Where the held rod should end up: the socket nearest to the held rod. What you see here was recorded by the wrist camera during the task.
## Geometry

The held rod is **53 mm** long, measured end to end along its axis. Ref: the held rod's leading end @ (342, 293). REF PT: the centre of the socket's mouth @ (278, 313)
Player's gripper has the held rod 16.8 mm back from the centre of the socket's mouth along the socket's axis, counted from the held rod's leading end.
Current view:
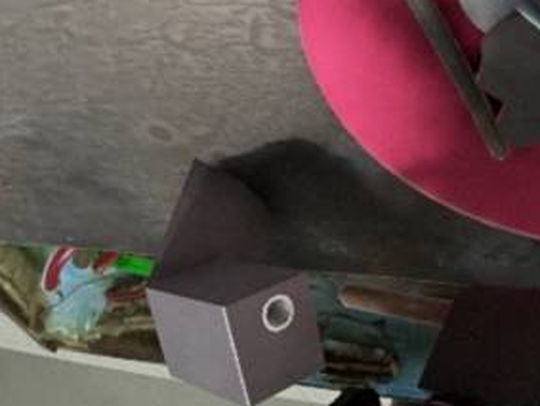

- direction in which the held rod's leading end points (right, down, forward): [-0.70, -0.12, 0.70]
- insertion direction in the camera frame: [-0.70, -0.12, 0.70]
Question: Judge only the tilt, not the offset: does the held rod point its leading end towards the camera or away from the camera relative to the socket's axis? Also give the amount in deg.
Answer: 0°
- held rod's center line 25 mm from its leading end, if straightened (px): (432, 309)
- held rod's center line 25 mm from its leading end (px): (431, 309)
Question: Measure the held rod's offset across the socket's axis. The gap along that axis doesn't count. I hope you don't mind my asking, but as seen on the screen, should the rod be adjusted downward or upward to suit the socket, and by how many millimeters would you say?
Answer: Downward, 7 mm
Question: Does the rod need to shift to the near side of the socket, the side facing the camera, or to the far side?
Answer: near
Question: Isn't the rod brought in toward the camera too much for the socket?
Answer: No
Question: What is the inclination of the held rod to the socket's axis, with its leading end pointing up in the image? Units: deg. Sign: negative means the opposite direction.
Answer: 0
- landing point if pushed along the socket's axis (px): (293, 285)
